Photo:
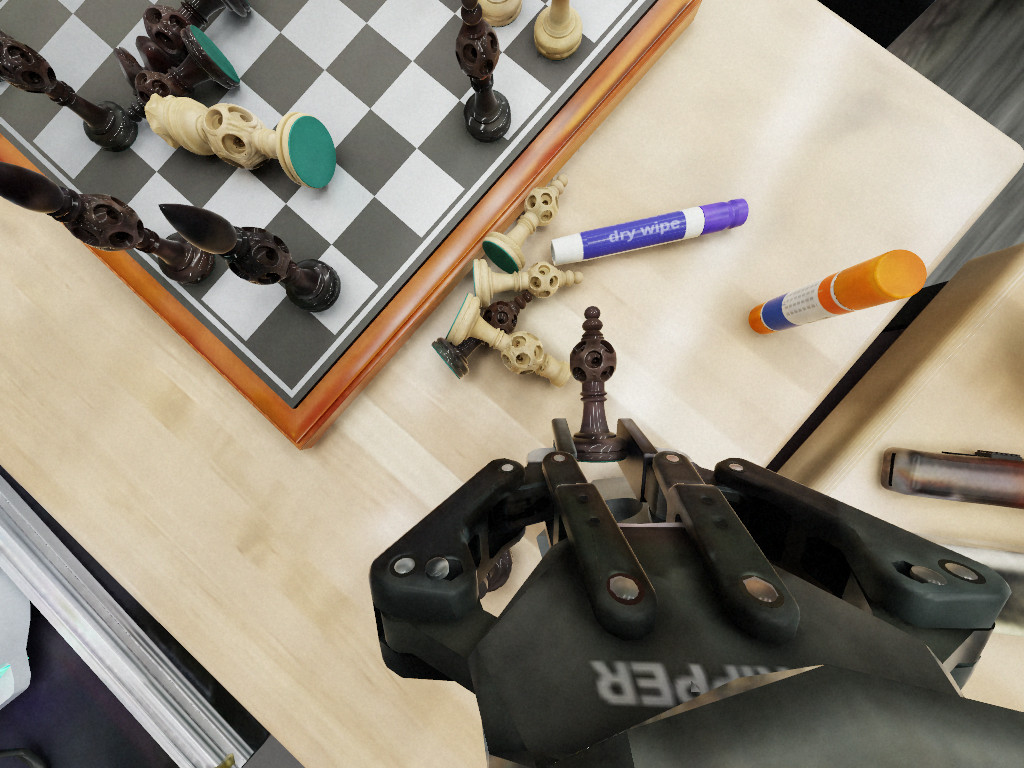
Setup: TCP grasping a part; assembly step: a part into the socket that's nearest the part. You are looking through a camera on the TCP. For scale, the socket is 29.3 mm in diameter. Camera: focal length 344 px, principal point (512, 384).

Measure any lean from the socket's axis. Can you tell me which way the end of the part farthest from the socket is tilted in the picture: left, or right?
Right
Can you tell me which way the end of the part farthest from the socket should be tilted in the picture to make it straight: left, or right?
Left
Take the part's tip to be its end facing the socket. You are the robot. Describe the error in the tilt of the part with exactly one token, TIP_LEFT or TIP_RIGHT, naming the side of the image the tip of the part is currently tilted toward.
TIP_LEFT
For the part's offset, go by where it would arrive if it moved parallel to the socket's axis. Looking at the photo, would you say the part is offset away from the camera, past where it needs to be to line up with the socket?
No
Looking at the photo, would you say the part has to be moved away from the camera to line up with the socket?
Yes
